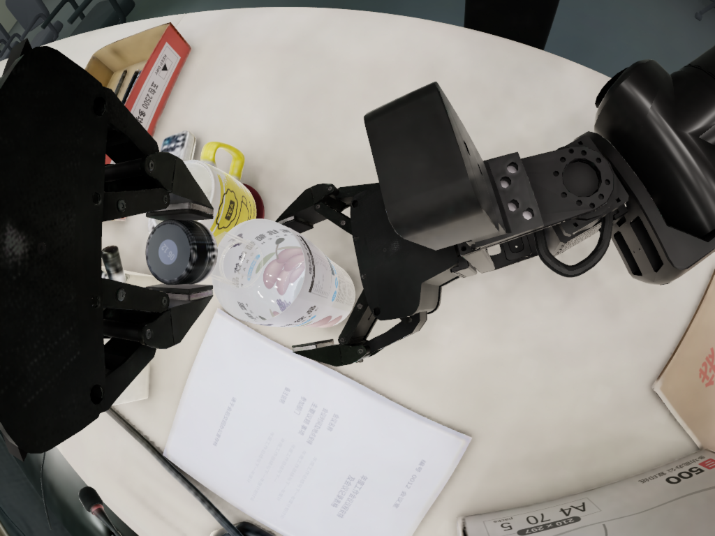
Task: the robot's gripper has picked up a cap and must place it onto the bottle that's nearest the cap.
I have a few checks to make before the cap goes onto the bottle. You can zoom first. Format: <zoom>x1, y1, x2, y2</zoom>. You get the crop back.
<zoom>130, 180, 280, 330</zoom>
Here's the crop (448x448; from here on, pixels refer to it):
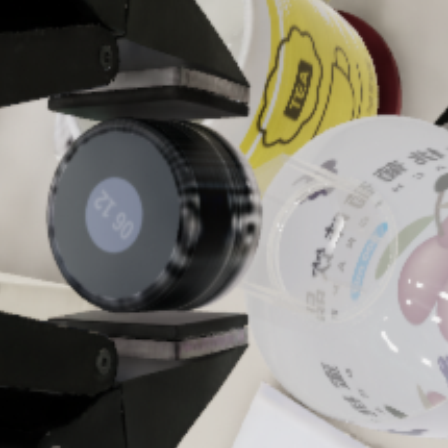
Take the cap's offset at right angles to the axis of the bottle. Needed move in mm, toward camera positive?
13 mm
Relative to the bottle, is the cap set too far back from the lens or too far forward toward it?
Too far back from the lens, 13 mm.
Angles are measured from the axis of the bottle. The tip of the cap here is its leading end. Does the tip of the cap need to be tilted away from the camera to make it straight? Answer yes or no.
no
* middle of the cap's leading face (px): x=184, y=215
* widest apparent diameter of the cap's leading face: 188 px
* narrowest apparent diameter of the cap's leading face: 151 px
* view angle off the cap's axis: 34°
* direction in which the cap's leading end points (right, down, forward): [0.11, -0.03, 0.99]
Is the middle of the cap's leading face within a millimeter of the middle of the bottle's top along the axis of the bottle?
no
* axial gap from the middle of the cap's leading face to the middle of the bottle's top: 9 mm
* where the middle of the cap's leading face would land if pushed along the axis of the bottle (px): x=213, y=226
